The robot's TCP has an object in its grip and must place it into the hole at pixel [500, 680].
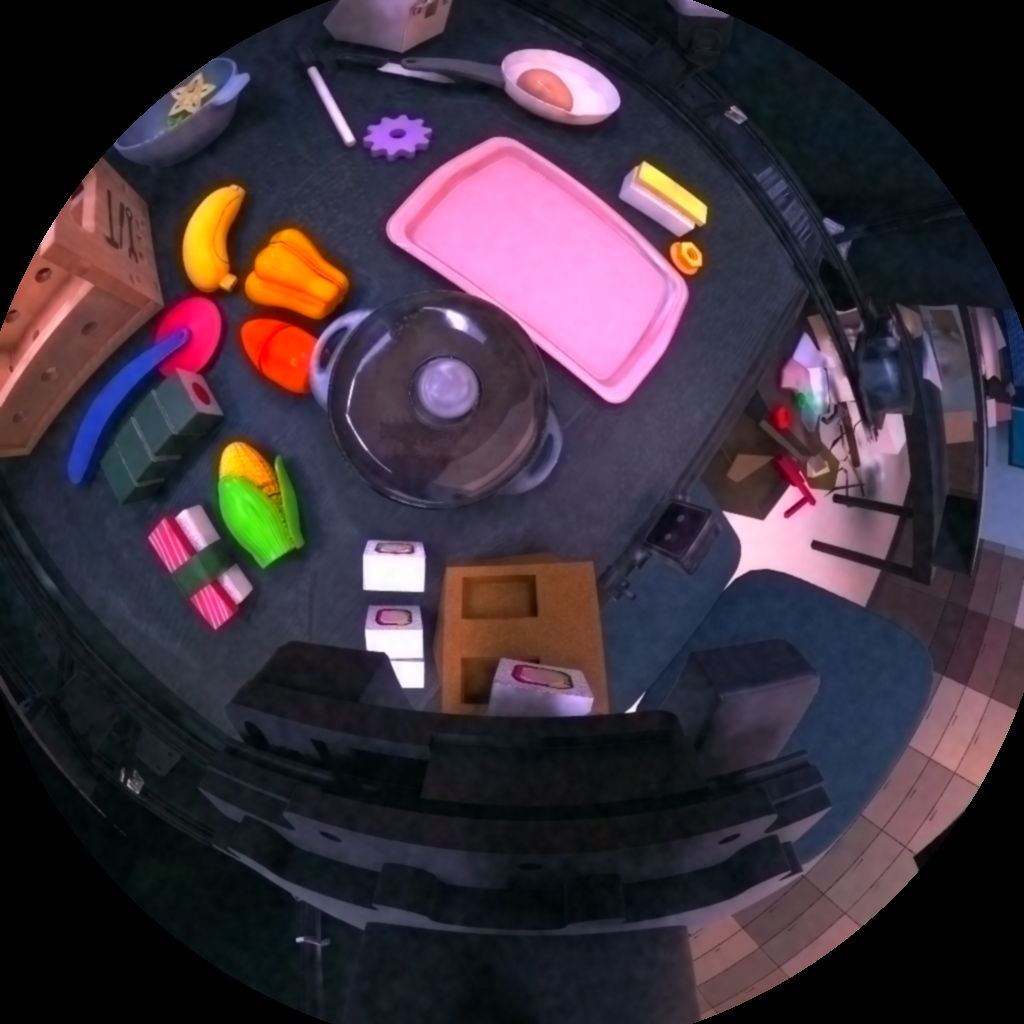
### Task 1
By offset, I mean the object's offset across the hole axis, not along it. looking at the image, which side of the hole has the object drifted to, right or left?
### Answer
right

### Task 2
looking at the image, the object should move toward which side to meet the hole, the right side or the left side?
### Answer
the left side

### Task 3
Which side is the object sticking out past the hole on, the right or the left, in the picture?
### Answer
right

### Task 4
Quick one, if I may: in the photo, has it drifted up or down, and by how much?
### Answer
Down, 3.8 mm

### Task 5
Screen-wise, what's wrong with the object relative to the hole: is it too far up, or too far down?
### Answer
It's too far down on the screen.

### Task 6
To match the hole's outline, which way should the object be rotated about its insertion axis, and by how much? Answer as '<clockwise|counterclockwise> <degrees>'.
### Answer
counterclockwise 12.9

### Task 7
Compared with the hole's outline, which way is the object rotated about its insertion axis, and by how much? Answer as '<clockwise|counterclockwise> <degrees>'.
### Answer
clockwise 12.9

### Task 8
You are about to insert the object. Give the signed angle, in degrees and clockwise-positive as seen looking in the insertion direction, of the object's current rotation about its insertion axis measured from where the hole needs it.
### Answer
+12.9°

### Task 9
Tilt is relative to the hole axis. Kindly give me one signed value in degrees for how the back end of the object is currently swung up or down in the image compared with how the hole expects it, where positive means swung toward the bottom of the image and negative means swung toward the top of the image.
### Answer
+23.7°
